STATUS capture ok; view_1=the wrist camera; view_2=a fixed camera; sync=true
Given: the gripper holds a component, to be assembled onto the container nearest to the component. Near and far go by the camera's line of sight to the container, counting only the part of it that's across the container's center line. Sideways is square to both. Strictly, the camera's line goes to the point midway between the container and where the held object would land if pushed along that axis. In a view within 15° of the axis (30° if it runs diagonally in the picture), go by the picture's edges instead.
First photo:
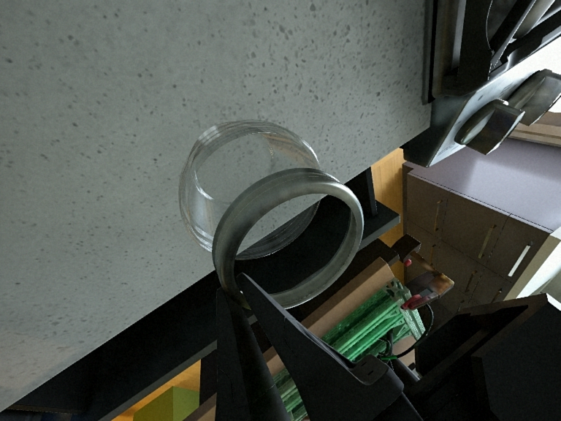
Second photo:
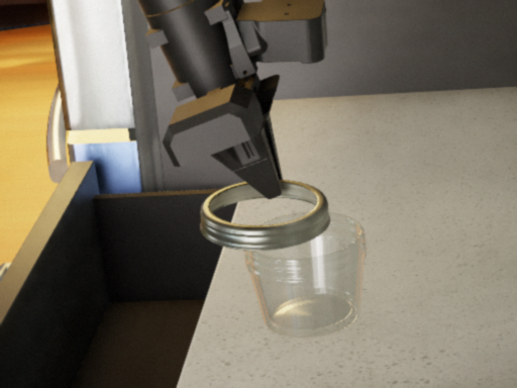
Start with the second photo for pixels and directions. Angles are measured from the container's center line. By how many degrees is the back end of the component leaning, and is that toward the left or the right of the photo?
2.1°, toward the right.
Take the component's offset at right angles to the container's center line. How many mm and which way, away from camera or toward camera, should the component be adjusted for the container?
1.4 mm toward the camera.
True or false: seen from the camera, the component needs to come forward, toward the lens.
True
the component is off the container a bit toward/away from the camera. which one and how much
away, 1.4 mm
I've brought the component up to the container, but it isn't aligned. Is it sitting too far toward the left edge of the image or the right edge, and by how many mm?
The left edge, 25.4 mm
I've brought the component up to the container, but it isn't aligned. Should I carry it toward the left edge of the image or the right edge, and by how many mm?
The right edge, 25.4 mm
